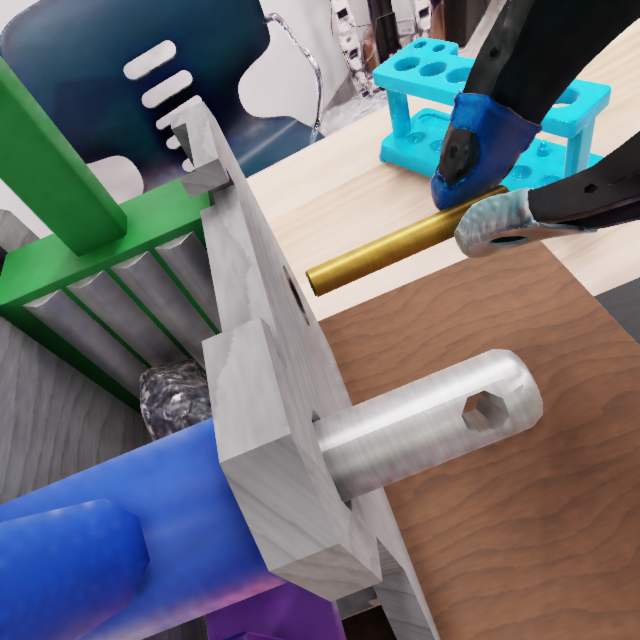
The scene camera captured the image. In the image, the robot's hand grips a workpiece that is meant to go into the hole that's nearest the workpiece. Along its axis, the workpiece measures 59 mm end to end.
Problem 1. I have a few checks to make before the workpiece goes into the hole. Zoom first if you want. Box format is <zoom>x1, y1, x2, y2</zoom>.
<zoom>250, 200, 450, 400</zoom>
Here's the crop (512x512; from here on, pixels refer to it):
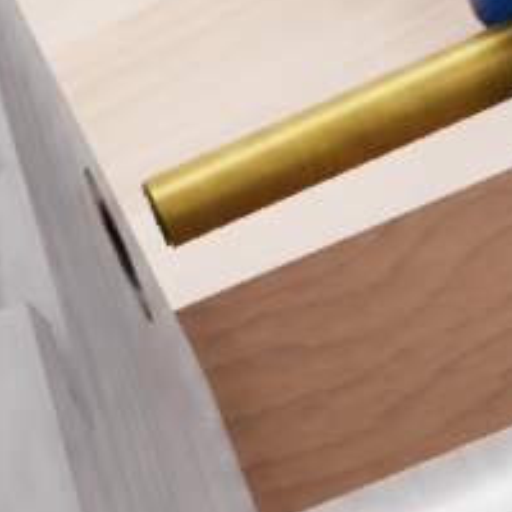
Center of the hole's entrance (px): (117, 245)
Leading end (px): (153, 216)
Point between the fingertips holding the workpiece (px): (472, 99)
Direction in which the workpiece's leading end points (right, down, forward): [-0.91, 0.41, -0.02]
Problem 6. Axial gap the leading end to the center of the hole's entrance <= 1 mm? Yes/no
No
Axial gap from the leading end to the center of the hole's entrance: 0.47 cm
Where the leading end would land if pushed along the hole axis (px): (113, 233)
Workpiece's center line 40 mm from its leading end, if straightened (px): (505, 73)
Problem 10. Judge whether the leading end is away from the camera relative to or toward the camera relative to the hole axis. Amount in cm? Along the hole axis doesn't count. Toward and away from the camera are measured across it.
Unclear from this view: probably between 0.50 cm toward and 0.90 cm away. I'd look again from closer, or from another side.
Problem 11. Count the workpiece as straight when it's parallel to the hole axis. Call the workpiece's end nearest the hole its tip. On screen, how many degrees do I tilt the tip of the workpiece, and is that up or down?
2°, up
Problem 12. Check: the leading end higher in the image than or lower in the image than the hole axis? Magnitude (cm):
Higher, 0.14 cm
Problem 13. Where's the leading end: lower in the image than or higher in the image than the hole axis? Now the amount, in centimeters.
Higher, 0.14 cm
